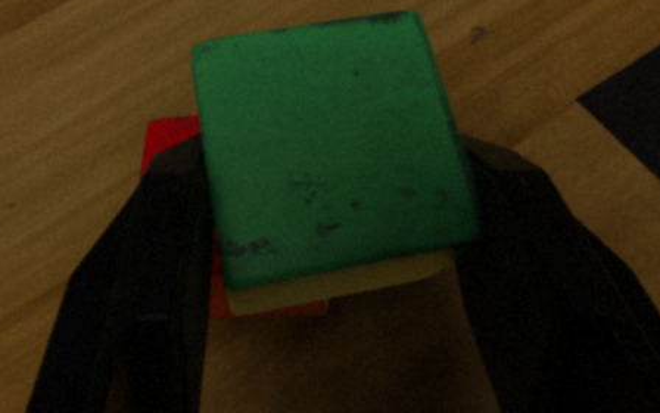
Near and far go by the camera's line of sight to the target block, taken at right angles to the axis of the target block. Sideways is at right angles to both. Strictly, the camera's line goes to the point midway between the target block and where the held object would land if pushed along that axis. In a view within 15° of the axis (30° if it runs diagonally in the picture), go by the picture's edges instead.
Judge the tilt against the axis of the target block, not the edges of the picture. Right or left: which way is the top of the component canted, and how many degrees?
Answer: Right, 7 degrees
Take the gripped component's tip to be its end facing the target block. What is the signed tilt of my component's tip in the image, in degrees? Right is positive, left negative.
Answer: -7°
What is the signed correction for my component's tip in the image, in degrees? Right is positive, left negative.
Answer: 7°
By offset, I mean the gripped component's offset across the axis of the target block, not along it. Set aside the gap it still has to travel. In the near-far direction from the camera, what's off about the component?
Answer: It's too near the camera.
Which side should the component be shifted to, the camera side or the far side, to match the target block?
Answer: The far side, 17 mm.
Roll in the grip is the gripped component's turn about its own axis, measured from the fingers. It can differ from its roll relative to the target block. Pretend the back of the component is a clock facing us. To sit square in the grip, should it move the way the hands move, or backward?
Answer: It should move the way the hands move, 10°.
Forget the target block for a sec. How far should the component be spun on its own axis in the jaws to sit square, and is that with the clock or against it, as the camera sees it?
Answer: 10 degrees with the clock
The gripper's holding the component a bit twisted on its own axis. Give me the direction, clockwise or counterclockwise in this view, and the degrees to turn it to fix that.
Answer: Clockwise, 10°
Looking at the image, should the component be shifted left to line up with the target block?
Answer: Yes
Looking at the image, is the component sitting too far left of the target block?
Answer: No
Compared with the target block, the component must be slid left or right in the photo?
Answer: Left
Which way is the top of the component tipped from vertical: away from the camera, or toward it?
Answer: toward
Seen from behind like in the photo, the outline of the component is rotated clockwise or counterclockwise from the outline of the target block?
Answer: counterclockwise
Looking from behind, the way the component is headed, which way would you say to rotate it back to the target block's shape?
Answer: Clockwise.
